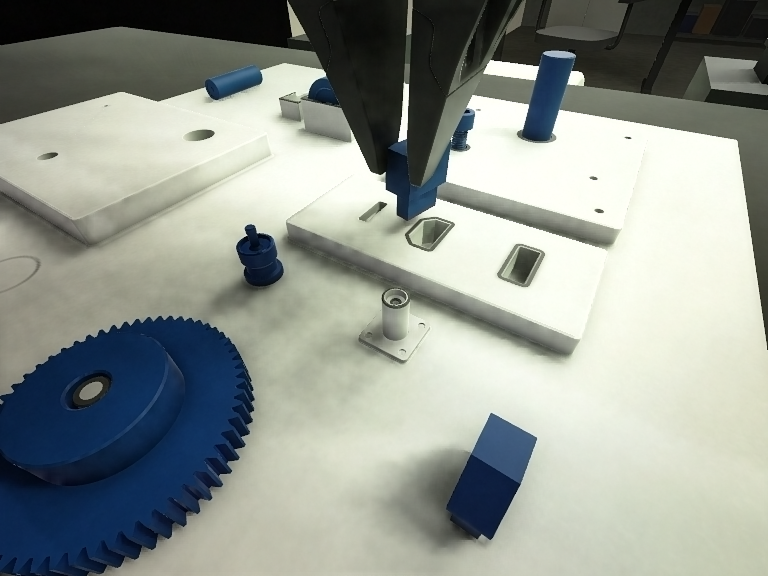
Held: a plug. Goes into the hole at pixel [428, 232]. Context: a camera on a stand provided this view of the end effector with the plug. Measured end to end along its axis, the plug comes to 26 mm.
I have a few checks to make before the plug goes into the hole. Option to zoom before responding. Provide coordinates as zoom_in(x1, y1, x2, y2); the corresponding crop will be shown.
zoom_in(350, 160, 480, 290)
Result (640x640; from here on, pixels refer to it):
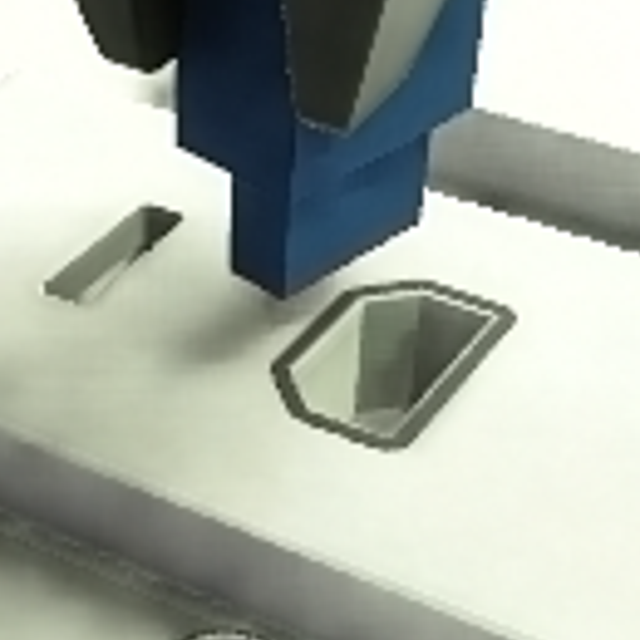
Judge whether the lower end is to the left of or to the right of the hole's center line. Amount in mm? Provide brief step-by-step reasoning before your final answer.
Lower end at (317, 241), hole at (387, 355)
Gap along the axis ≈ 5.5 mm
Pushed straight in, it lands at (314, 298)
Its miss has a component of 76.6 px to the left
Scale that way ≈ 12.29 px/mm
Offset = 76.6 / 12.29 = 6.2 mm
Answer: 6.2 mm left
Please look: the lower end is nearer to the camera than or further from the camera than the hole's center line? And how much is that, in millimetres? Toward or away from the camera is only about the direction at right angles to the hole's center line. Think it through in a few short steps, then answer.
Lower end at (317, 241), hole at (387, 355)
Gap along the axis ≈ 5.5 mm
Pushed straight in, it lands at (314, 298)
Its miss has a component of 52.2 px further from the camera
Scale that way ≈ 7.01 px/mm
Offset = 52.2 / 7.01 = 7.4 mm
Answer: 7.4 mm further
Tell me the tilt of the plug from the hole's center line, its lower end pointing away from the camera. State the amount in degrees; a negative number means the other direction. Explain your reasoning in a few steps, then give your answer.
Lower end at (317, 241)
10 mm back along its center line: (325, 128)
If it were straight, that would be at (323, 128)
The difference has a component of 0.2 px further from the camera
At about 6.41 px/mm, that's 0.2 / 6.41 = 0.0 mm
Its upper end leans asin(0.0 / 10) = 0° that way
Answer: 0
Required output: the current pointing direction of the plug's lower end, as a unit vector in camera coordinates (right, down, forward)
[0.00, 0.72, 0.70]
